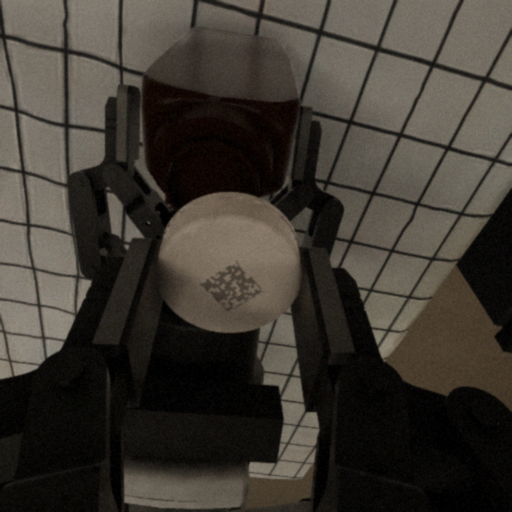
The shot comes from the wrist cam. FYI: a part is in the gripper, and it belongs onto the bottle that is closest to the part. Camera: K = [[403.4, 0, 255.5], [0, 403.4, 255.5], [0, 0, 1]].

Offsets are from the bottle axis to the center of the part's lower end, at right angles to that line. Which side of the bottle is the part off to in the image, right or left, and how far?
Right, 8.5 mm
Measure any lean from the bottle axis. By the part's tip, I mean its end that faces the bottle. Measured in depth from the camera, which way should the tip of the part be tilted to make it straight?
Toward the camera
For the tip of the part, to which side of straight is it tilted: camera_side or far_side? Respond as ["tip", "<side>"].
["tip", "far_side"]
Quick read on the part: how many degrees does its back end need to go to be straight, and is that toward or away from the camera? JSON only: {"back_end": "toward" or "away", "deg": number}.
{"back_end": "away", "deg": 4}
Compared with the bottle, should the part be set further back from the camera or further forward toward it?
Further forward
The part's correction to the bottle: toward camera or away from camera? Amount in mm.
Toward camera, 3.1 mm.
